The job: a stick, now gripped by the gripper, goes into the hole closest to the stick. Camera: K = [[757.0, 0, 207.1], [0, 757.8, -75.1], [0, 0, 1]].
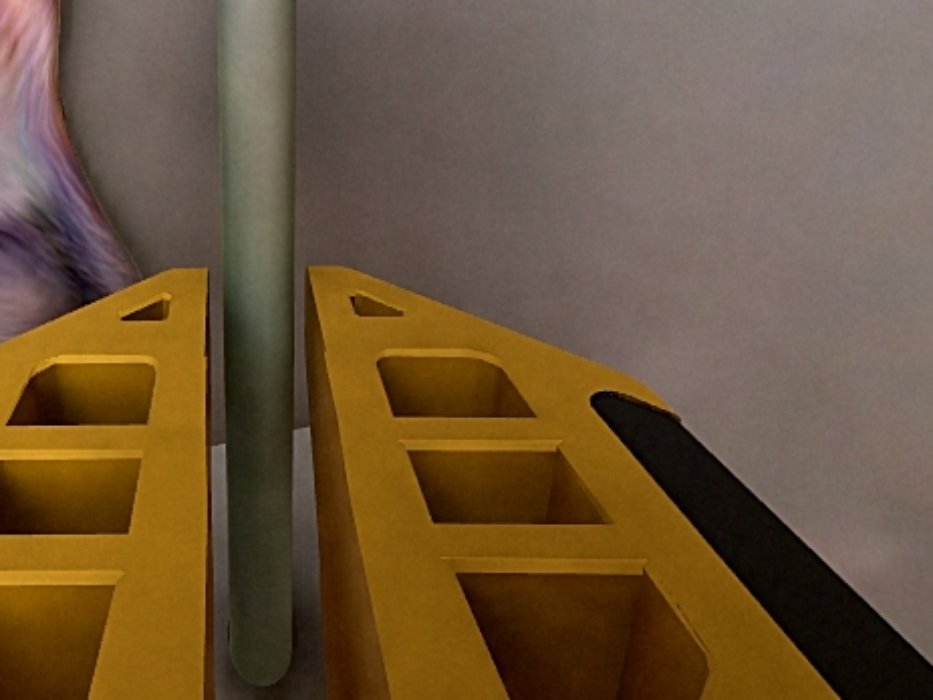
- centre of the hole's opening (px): (262, 631)
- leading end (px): (260, 648)
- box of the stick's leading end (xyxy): [229, 613, 291, 686]
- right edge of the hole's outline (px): (298, 632)
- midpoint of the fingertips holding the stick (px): (257, 294)
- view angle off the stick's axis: 31.9°
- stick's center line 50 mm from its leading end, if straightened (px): (255, 357)
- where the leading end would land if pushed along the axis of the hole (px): (260, 664)
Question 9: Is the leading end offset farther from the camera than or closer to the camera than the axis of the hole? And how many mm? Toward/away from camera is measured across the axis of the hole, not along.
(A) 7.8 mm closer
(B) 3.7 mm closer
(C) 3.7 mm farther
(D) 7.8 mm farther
B
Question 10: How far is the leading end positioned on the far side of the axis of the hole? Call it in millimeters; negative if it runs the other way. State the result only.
-3.7
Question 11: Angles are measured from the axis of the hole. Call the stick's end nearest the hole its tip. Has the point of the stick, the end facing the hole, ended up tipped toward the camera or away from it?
Toward the camera
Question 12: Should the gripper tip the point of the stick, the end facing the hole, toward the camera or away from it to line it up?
Away from it
